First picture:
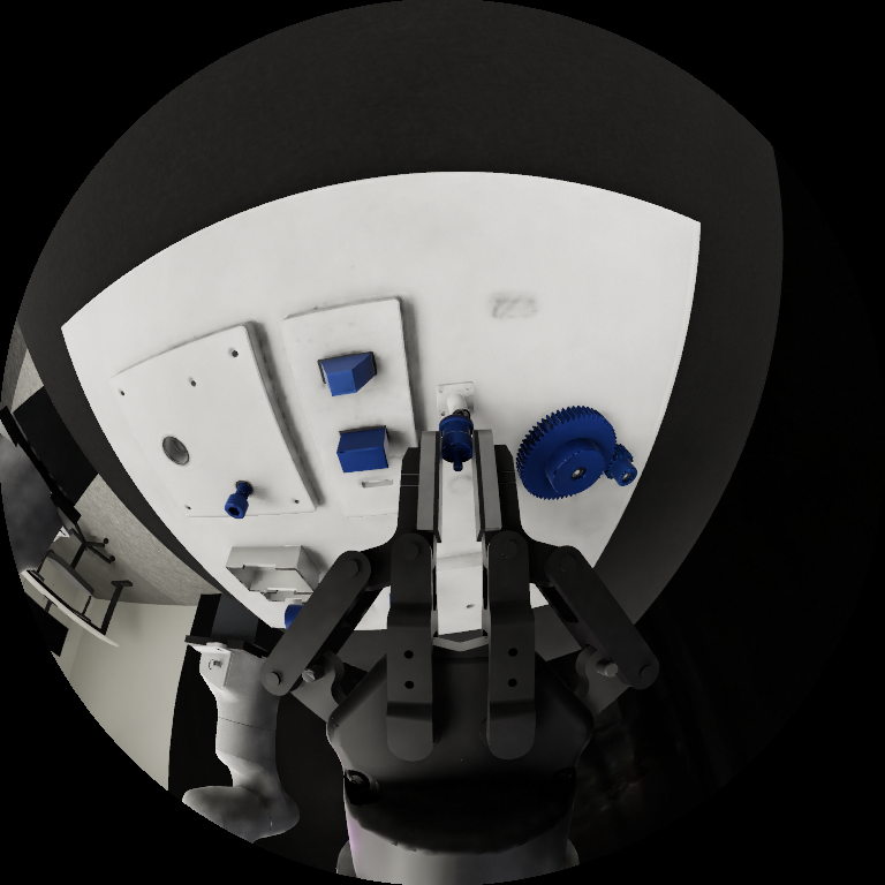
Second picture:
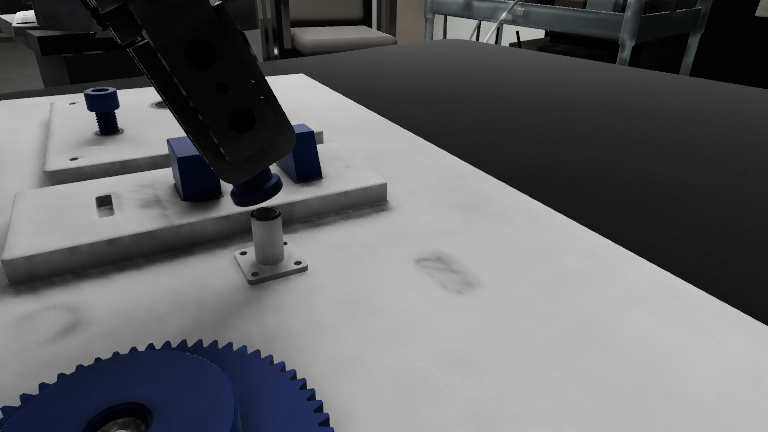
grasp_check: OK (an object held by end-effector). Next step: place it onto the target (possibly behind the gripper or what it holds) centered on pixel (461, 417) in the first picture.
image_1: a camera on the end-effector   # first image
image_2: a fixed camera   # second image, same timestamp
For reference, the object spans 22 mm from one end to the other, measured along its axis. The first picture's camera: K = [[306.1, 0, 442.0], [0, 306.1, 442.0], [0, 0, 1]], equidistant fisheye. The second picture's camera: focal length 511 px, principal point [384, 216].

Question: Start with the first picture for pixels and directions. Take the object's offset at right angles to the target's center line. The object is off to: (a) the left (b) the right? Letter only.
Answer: a

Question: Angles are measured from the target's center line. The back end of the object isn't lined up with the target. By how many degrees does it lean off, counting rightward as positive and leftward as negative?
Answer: -10°

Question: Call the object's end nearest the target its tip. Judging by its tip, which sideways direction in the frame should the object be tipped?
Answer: Left

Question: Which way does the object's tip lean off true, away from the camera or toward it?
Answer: Toward
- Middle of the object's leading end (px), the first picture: [456, 425]
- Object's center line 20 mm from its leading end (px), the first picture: [457, 465]
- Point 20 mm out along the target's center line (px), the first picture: [469, 445]
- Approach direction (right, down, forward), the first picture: [-0.12, -0.59, 0.80]
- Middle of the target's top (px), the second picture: [265, 212]
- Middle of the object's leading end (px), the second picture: [259, 194]
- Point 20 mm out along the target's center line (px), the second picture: [258, 144]
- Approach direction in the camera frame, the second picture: [-0.02, 0.89, 0.46]
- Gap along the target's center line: 4 mm
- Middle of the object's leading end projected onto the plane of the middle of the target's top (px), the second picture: [260, 208]
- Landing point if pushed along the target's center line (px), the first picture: [454, 419]
